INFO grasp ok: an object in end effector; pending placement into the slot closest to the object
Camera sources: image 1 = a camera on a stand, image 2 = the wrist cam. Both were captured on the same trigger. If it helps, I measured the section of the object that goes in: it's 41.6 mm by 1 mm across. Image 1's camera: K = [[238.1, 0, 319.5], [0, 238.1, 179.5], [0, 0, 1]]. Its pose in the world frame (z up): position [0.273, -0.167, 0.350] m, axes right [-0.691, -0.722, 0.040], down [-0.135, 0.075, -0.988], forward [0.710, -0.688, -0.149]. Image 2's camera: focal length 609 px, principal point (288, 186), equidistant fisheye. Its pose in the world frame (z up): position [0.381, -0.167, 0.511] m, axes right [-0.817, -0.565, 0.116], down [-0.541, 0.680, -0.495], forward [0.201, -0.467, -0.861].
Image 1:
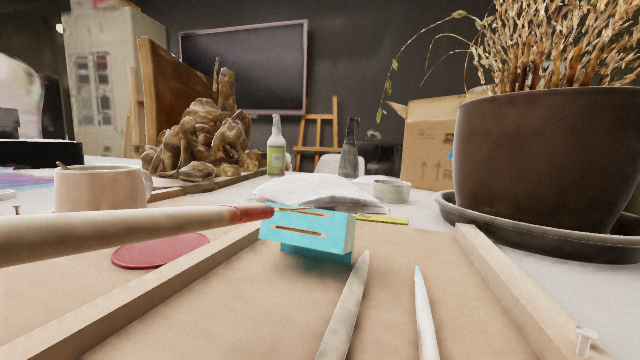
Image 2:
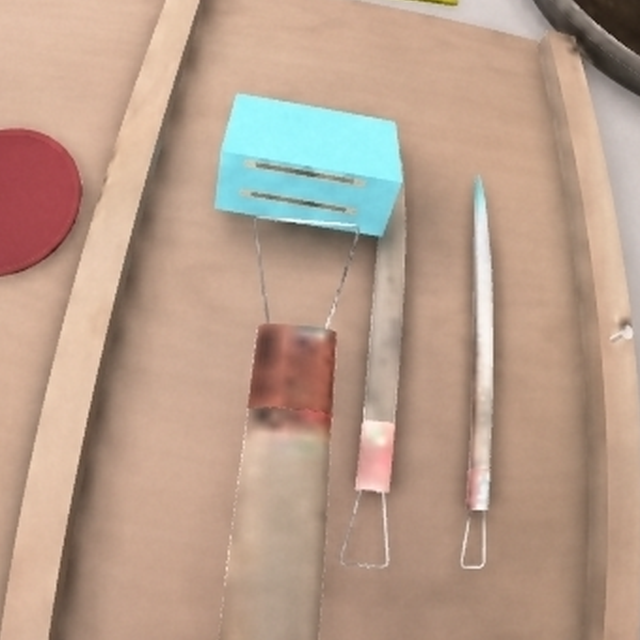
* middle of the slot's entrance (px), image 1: (300, 211)
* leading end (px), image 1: (289, 207)
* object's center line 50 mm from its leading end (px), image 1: (252, 211)
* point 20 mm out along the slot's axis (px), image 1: (291, 209)
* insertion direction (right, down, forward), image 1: [0.28, 0.21, 0.93]
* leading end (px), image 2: (307, 220)
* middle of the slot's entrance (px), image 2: (305, 173)
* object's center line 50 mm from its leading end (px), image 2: (297, 334)
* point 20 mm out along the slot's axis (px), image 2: (302, 204)
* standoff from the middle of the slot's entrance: 30.1 mm
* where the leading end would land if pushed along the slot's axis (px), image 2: (310, 172)
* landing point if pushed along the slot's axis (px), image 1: (303, 210)
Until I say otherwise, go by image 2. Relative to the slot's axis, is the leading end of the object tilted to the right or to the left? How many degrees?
0 deg
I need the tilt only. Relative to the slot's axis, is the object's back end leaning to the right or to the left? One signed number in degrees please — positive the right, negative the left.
0
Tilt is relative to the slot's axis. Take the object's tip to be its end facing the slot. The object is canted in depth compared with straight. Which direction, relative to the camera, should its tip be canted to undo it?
Away from the camera
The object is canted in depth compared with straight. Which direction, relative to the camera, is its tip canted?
Toward the camera
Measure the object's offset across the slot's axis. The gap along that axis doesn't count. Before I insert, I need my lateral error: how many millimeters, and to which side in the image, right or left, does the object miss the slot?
2.3 mm, right
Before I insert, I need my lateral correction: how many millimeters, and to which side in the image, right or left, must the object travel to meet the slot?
2.3 mm, left
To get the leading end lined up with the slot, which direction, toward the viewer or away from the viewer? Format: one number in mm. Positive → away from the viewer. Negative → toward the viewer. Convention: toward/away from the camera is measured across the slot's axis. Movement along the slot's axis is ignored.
+0.4
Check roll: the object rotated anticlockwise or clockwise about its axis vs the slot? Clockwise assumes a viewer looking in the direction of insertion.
anticlockwise
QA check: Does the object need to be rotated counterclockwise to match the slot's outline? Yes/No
No
